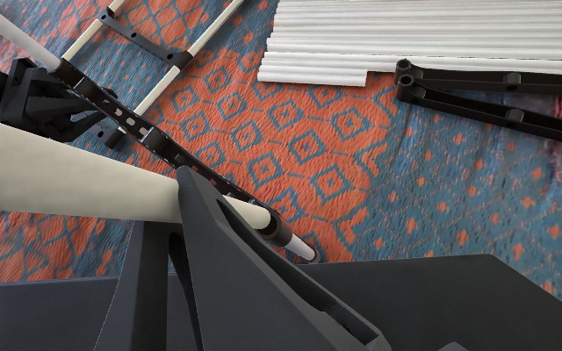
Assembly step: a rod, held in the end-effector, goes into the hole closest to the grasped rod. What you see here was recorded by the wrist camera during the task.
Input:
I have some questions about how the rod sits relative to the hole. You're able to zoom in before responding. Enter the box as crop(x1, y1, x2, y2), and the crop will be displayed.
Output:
crop(220, 170, 320, 270)
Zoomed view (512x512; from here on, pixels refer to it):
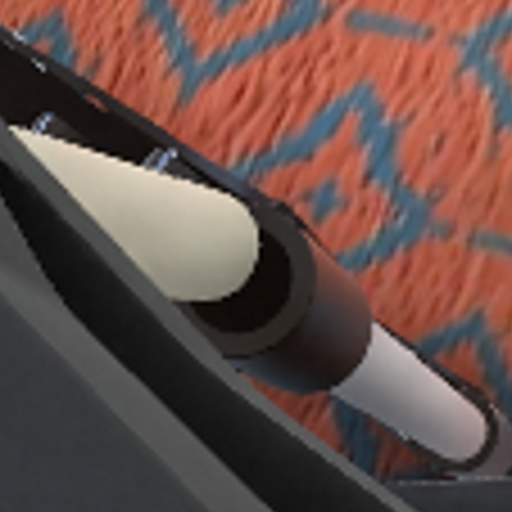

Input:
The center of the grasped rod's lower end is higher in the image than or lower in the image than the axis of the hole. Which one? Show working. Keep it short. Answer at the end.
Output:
Leading end at (205, 245), hole at (239, 279)
Gap along the axis ≈ 4.8 mm
Pushed straight in, it lands at (217, 253)
Its miss has a component of 26.8 px up in the image
Scale that way ≈ 7.95 px/mm
Offset = 26.8 / 7.95 = 3.4 mm
=> Higher

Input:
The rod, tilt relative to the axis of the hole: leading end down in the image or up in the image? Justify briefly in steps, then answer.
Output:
Leading end at (205, 245)
20 mm back along its center line: (153, 235)
If it were straight, that would be at (149, 205)
The difference has a component of 29.5 px down in the image
At about 8.9 px/mm, that's 29.5 / 8.9 = 3.3 mm
Its back end leans asin(3.3 / 20) = 9° that way, so its leading end points up in the image
=> Up

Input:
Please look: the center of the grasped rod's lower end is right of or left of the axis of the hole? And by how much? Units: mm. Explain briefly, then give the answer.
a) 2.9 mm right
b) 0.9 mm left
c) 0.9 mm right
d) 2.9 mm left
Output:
Leading end at (205, 245), hole at (239, 279)
Gap along the axis ≈ 4.8 mm
Pushed straight in, it lands at (217, 253)
Its miss has a component of 22.5 px left
Scale that way ≈ 7.77 px/mm
Offset = 22.5 / 7.77 = 2.9 mm
=> d

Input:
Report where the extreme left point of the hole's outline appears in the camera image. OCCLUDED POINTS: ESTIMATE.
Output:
(186, 281)

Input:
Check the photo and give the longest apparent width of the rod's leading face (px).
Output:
111

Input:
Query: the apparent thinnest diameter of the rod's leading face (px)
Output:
105

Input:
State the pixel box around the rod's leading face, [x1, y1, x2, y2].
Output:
[153, 190, 258, 300]

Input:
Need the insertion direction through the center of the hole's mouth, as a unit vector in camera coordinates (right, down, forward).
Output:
[0.24, 0.35, 0.90]

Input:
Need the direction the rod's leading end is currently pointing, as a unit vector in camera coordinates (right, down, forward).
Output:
[0.22, 0.19, 0.96]
